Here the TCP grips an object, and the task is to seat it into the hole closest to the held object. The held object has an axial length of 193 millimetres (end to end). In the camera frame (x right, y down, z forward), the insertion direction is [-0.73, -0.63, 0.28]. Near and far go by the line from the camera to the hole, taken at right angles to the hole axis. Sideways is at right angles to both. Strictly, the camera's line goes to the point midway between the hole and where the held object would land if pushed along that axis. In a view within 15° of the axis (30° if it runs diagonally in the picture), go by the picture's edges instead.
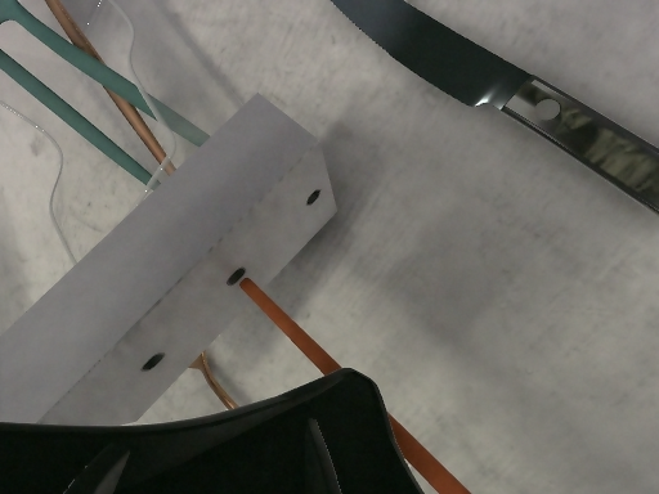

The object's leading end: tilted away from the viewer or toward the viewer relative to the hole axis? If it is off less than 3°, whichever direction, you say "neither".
neither

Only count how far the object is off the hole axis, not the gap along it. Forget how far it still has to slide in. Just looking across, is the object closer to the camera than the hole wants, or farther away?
farther away

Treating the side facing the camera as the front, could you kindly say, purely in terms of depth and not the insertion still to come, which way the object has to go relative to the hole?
Toward the front

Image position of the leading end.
[243, 281]

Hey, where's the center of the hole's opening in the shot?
[236, 276]

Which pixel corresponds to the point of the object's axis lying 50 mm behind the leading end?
[341, 379]

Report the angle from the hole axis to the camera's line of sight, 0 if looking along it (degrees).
67°

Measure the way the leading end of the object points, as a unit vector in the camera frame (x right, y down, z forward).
[-0.72, -0.63, 0.29]

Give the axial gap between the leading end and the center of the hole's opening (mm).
2.3 mm

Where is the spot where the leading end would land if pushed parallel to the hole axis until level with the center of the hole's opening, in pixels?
[239, 277]

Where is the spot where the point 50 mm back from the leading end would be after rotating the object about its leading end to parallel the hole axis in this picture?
[342, 378]
